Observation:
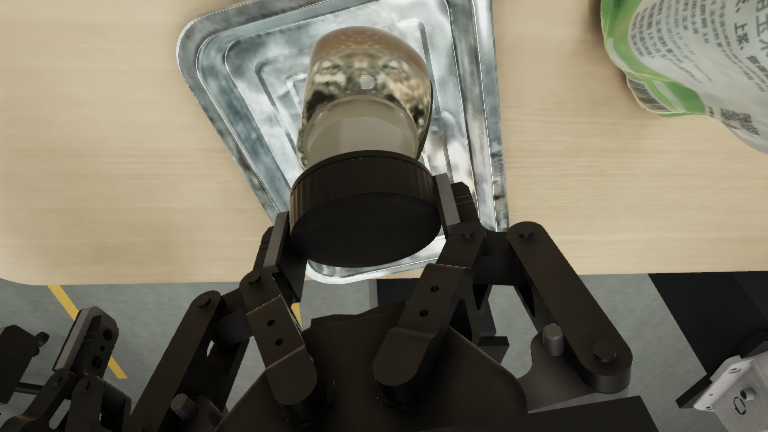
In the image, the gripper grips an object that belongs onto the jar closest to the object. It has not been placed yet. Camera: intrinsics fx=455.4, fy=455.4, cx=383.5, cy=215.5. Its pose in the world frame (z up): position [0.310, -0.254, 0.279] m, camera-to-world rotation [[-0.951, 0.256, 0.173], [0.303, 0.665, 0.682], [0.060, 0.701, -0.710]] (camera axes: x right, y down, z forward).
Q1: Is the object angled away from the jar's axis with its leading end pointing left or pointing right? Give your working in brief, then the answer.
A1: Leading end at [363, 196]
10 mm back along its center line: [365, 215]
If it were straight, that would be at [363, 212]
The difference has a component of 1.6 px right
At about 2.36 px/mm, that's 1.6 / 2.36 = 0.7 mm
Its rear end leans asin(0.7 / 10) = 4° that way, so its leading end points left
So: Left
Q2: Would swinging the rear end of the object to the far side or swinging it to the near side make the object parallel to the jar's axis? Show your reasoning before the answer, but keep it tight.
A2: Leading end at [363, 196]
10 mm back along its center line: [365, 215]
If it were straight, that would be at [363, 212]
The difference has a component of 4.1 px to the far side
At about 1.69 px/mm, that's 4.1 / 1.69 = 2.4 mm
Its rear end leans asin(2.4 / 10) = 14° that way, so its leading end points to the near side
So: Near side
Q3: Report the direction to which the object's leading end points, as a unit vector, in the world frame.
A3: [-0.01, -0.25, -0.97]
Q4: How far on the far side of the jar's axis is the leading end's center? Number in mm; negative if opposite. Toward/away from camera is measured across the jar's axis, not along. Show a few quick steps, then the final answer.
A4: Leading end at [363, 196], jar at [361, 162]
Gap along the axis ≈ 39.9 mm
Pushed straight on, it lands at [360, 142]
Its miss has a component of 19.6 px to the near side
Scale that way ≈ 1.59 px/mm
Offset = 19.6 / 1.59 = 12.3 mm
So: -12.3
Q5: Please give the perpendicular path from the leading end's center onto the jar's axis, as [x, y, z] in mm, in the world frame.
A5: [3.8, 11.7, 0.0]
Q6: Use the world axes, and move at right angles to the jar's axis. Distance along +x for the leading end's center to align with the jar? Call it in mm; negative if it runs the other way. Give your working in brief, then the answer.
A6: Move right ≈ -0.1 mm, along [-0.95, 0.31, 0.00]
Move to the far side ≈ 12.4 mm, along [0.31, 0.95, 0.00]
x: -0.1 × -0.95 + 12.4 × 0.31 = 3.9 mm
So: 3.9
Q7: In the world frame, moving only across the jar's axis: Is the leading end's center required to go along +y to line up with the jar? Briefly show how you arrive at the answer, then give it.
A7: Move right ≈ -0.1 mm, along [-0.95, 0.31, 0.00]
Move to the far side ≈ 12.4 mm, along [0.31, 0.95, 0.00]
y: -0.1 × 0.31 + 12.4 × 0.95 = 11.7 mm
So: Yes
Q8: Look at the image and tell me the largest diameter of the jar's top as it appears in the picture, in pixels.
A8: 106 px
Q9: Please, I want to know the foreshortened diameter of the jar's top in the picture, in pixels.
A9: 84 px
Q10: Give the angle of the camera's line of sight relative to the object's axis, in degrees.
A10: 56°
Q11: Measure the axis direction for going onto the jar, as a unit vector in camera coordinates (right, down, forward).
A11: [-0.06, -0.70, 0.71]
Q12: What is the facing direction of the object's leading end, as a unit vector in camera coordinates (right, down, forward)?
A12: [-0.13, -0.85, 0.52]
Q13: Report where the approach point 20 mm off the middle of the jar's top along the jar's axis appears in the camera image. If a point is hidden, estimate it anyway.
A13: [362, 187]
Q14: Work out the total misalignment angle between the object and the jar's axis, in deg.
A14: 14°
